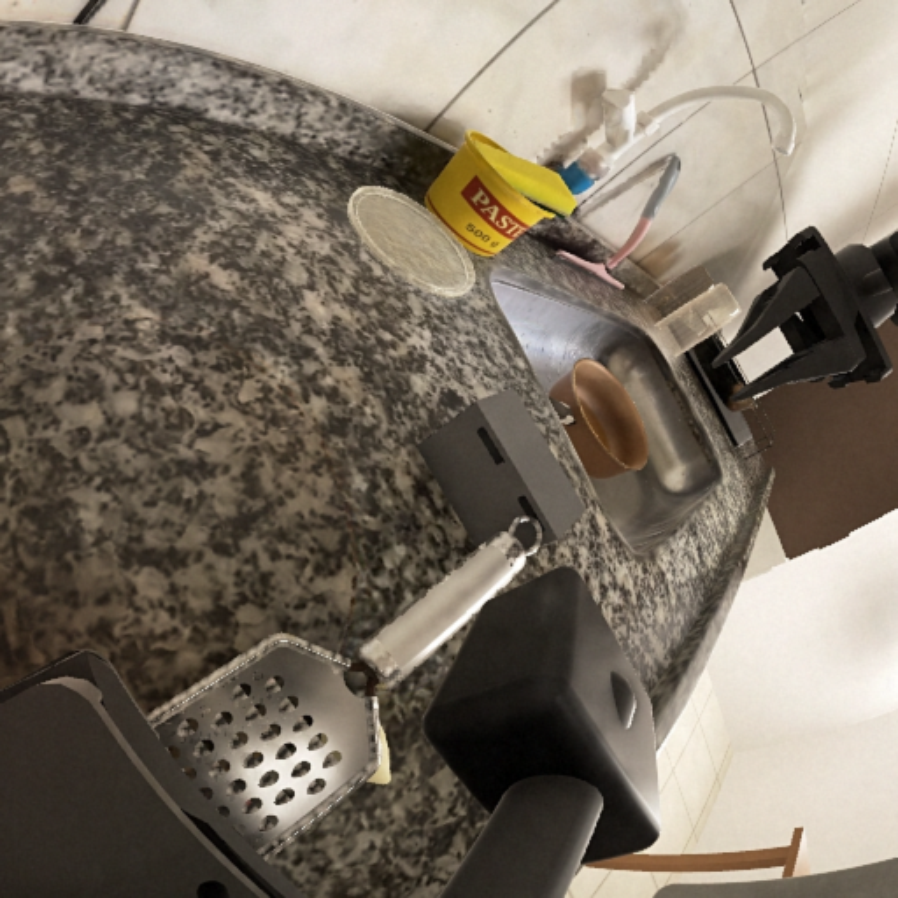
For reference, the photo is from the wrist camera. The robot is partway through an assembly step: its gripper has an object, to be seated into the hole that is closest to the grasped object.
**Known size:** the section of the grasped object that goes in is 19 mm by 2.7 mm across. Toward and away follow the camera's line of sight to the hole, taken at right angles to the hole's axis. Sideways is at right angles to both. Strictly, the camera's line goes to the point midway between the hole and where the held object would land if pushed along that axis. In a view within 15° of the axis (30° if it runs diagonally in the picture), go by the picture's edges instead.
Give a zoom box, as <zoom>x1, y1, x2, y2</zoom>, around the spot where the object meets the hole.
<zoom>440, 450, 620, 630</zoom>
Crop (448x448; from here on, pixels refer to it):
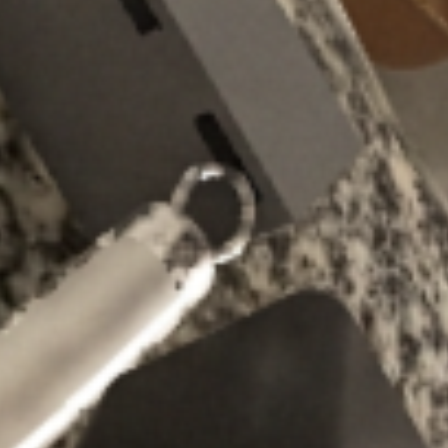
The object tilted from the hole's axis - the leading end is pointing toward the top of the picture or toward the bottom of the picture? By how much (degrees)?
0°
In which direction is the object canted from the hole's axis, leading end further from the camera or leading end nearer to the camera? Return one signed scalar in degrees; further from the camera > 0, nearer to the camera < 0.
-8
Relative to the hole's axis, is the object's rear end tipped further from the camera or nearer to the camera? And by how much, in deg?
8° further
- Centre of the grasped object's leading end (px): (246, 181)
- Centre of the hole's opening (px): (227, 159)
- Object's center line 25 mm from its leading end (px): (177, 246)
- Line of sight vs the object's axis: 44°
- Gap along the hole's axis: 0.2 mm
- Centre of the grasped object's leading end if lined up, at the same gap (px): (227, 160)
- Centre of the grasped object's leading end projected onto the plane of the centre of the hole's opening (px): (246, 181)
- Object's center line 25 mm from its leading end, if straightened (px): (187, 236)
